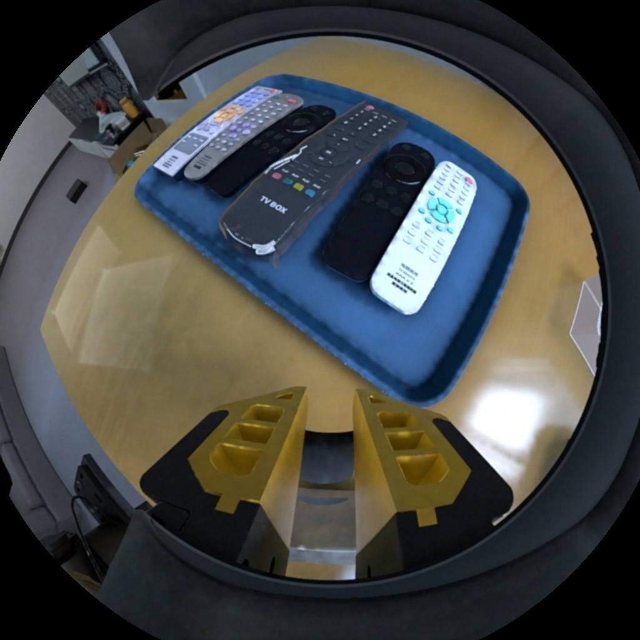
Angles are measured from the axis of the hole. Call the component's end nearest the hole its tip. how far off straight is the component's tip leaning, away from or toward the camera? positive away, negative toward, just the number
+15.9°
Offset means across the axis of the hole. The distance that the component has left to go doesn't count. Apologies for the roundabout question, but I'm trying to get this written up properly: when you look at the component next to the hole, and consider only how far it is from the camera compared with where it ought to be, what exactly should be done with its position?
Move it closer to the camera
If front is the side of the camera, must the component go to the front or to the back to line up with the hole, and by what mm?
To the front, 2.1 mm.
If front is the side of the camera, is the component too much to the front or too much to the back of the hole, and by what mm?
Too much to the back, 2.1 mm.
